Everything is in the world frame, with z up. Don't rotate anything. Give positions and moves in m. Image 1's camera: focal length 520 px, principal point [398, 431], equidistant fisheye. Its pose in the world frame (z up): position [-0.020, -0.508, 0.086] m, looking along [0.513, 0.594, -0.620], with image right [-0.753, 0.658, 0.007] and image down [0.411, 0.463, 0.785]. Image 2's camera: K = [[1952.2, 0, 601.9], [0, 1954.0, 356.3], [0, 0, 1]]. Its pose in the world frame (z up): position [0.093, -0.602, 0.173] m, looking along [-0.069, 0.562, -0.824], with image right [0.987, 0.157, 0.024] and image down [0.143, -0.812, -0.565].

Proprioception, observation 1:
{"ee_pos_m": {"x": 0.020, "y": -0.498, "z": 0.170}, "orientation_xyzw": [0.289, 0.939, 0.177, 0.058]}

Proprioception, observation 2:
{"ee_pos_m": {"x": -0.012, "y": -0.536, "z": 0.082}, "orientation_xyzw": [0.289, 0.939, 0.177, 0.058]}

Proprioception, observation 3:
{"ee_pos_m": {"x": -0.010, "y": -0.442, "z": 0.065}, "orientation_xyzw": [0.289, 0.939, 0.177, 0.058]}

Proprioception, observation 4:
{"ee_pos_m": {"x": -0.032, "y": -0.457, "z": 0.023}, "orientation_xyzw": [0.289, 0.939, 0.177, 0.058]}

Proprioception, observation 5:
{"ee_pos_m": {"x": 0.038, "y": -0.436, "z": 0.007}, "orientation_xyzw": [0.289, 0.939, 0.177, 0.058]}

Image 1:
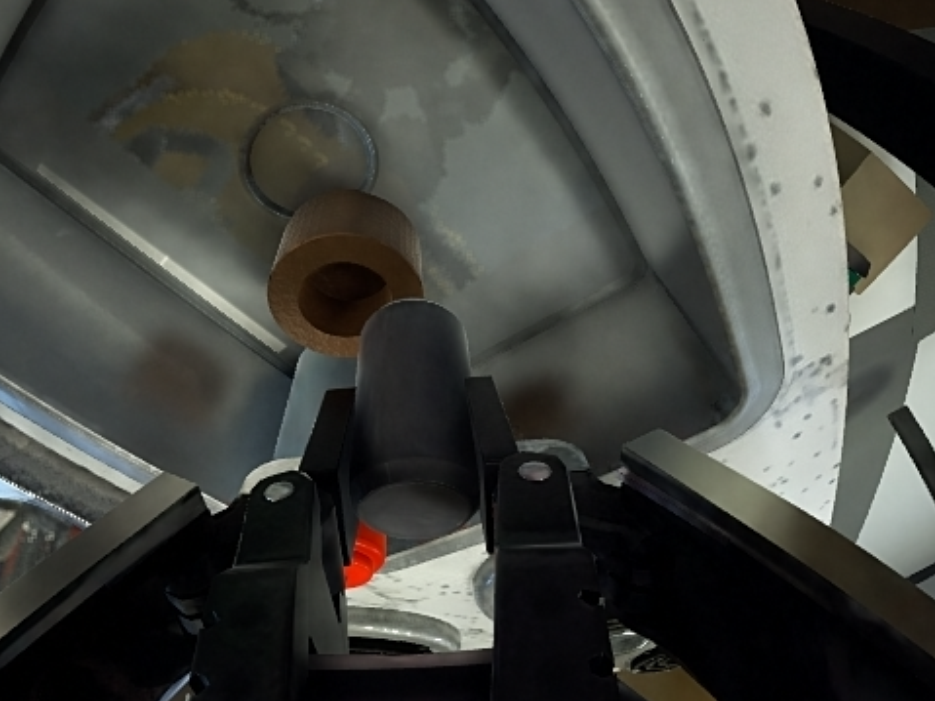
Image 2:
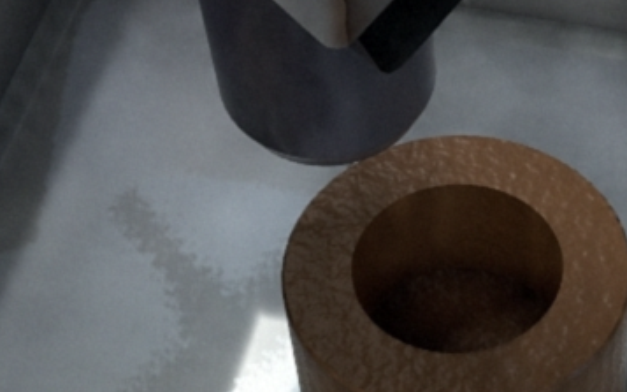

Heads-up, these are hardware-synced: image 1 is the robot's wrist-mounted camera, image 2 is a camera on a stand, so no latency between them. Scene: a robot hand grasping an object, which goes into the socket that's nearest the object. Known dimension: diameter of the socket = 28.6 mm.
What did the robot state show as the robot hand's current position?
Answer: {"x": 0.038, "y": -0.436, "z": 0.007}
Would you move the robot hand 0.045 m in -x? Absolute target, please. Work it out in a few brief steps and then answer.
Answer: Now at {"x": 0.038, "y": -0.436, "z": 0.007}
Move by {"x": -0.045, "y": 0.000, "z": 0.000}
x: 0.038 - 0.045 = -0.007
y: -0.436 + 0.000 = -0.436
z: 0.007 + 0.000 = 0.007
=> {"x": -0.007, "y": -0.436, "z": 0.007}
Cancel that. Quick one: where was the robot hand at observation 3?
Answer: {"x": -0.010, "y": -0.442, "z": 0.065}
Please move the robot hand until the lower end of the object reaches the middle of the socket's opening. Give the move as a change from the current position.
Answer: {"x": 0.018, "y": -0.010, "z": -0.020}
